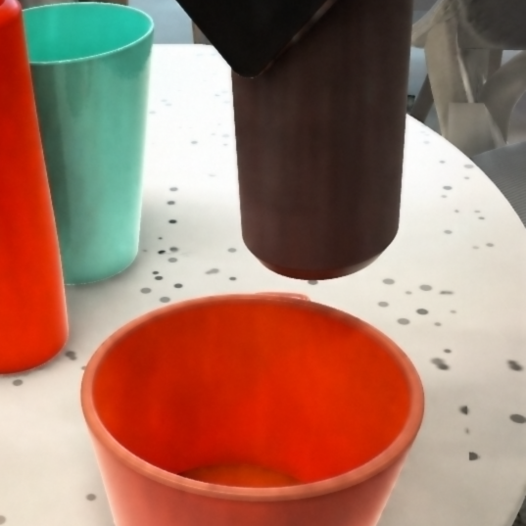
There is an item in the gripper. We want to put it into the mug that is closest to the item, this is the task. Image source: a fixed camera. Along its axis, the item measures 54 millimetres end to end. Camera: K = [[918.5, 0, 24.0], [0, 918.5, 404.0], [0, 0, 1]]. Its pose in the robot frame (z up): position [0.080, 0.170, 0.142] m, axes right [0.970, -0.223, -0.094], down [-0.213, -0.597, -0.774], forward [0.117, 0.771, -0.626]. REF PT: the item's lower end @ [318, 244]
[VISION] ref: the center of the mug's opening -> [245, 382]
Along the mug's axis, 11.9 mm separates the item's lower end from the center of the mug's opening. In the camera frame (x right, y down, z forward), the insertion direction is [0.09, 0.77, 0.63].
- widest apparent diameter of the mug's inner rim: 317 px
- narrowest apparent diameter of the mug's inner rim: 190 px
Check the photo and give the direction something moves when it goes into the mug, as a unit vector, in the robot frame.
[0.00, 0.00, -1.00]
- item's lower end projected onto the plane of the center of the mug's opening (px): [311, 297]
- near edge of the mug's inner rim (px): [230, 488]
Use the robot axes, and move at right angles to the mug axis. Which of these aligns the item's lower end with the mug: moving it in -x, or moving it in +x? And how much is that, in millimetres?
-x, 22.5 mm
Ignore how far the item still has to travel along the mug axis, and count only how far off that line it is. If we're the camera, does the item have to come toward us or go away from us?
toward us
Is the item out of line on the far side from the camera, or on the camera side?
On the far side from the camera, 28.4 mm.
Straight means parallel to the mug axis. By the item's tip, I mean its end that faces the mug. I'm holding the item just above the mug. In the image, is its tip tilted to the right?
Yes
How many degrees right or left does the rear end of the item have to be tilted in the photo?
5.7° right.
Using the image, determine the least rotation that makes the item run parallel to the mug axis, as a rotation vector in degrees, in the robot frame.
[-2, 7, 0]
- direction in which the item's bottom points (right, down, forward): [0.21, 0.72, 0.66]
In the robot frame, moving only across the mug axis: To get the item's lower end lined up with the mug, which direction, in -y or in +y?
-y
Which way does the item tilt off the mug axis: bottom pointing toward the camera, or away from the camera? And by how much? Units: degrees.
away, 5.0°
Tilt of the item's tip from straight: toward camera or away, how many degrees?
Away, 5.0°
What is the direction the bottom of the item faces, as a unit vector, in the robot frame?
[0.13, 0.03, -0.99]
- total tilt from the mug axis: 7.6°
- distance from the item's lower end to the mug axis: 30.3 mm
